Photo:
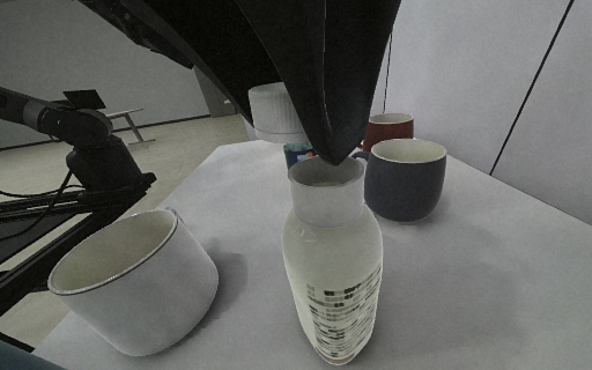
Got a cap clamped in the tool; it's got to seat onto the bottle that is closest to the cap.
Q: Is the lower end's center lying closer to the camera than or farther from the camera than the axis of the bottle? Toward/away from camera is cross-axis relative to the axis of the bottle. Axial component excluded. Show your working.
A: Lower end at x=298, y=127, bottle at x=324, y=168
Gap along the axis ≈ 16.5 mm
Pushed straight on, it lands at x=303, y=161
Its miss has a component of 10.2 px farther from the camera
Scale that way ≈ 0.91 px/mm
Offset = 10.2 / 0.91 = 11.2 mm
=> farther
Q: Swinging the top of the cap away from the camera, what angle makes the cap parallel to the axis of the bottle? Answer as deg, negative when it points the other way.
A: +3
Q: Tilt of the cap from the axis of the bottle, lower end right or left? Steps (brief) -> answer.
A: Lower end at x=298, y=127
10 mm back along its center line: x=296, y=104
If it were straight, that would be at x=295, y=104
The difference has a component of 1.5 px right
At about 2.36 px/mm, that's 1.5 / 2.36 = 0.6 mm
Its top leans asin(0.6 / 10) = 3° that way, so its lower end points left
=> left
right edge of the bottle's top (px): x=363, y=164
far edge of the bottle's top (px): x=321, y=154
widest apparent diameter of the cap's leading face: 87 px
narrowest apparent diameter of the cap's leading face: 26 px
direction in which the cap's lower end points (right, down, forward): [0.08, 0.83, 0.55]
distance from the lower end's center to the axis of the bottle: 14.8 mm
